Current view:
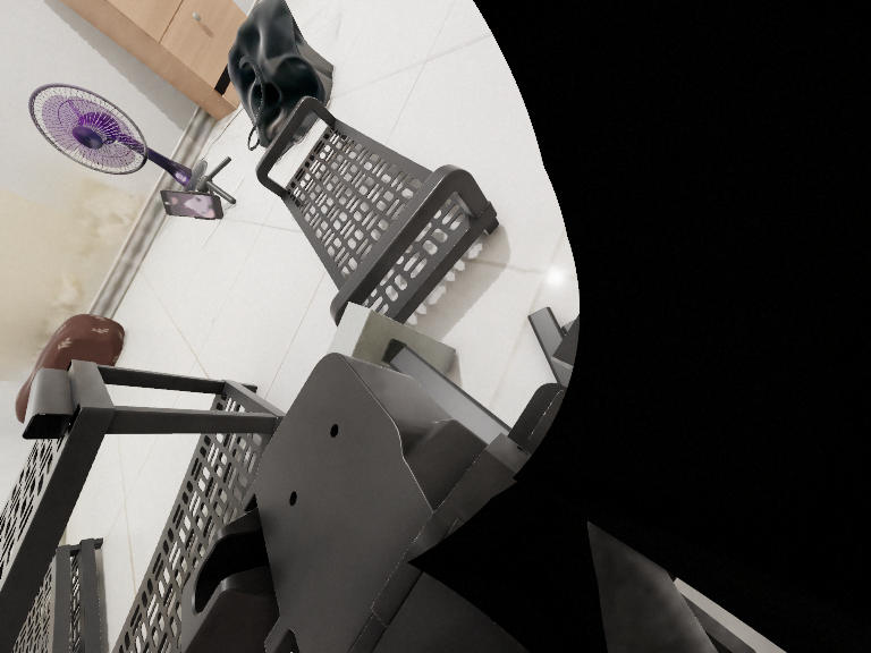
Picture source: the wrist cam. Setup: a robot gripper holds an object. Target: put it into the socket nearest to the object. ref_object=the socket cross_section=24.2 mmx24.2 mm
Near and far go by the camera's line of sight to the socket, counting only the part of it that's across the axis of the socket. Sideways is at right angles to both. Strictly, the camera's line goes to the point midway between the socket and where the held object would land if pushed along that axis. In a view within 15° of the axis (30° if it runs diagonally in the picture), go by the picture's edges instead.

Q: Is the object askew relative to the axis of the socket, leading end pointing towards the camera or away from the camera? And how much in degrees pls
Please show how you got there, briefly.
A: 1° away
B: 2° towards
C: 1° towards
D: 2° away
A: Leading end at (403, 360)
50 mm back along its center line: (441, 393)
If it were straight, that would be at (449, 382)
The difference has a component of 1.4 px towards the camera
At about 0.7 px/mm, that's 1.4 / 0.7 = 2.0 mm
Its back end leans asin(2.0 / 50) = 2° that way, so its leading end points away from the camera
Answer: D
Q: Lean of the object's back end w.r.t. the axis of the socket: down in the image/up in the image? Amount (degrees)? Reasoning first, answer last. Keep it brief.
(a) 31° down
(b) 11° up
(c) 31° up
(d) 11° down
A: Leading end at (403, 360)
50 mm back along its center line: (441, 393)
If it were straight, that would be at (449, 382)
The difference has a component of 13.7 px down in the image
At about 1.38 px/mm, that's 13.7 / 1.38 = 9.9 mm
Its back end leans asin(9.9 / 50) = 11° that way, so its leading end points up in the image
Answer: d
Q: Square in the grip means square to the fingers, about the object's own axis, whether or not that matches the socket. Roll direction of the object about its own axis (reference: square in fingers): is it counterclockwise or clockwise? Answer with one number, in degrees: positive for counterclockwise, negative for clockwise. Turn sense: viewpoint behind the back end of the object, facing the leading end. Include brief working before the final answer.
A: Across its leading end, its midline runs from (394, 370) to (412, 351)
Square in the fingers, that would run from (396, 372) to (410, 349)
So it's rolled about 18° clockwise
Answer: -18
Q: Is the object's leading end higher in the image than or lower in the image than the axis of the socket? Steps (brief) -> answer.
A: Leading end at (403, 360), socket at (394, 353)
Gap along the axis ≈ 14.5 mm
Pushed straight in, it lands at (391, 355)
Its miss has a component of 2.7 px down in the image
Scale that way ≈ 1.15 px/mm
Offset = 2.7 / 1.15 = 2.3 mm
Answer: lower
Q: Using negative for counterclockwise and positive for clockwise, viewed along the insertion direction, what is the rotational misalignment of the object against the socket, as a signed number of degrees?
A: +19°
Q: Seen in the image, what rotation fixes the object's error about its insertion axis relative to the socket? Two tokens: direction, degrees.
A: anticlockwise 19
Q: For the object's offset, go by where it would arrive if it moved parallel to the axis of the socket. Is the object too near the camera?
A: Yes
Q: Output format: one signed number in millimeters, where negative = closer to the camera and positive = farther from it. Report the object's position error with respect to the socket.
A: -2.3
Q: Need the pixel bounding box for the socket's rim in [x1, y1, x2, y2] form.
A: [380, 337, 408, 368]
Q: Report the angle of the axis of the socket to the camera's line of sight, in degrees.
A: 47
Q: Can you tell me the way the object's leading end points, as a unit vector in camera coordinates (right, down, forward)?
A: [-0.64, -0.41, 0.66]
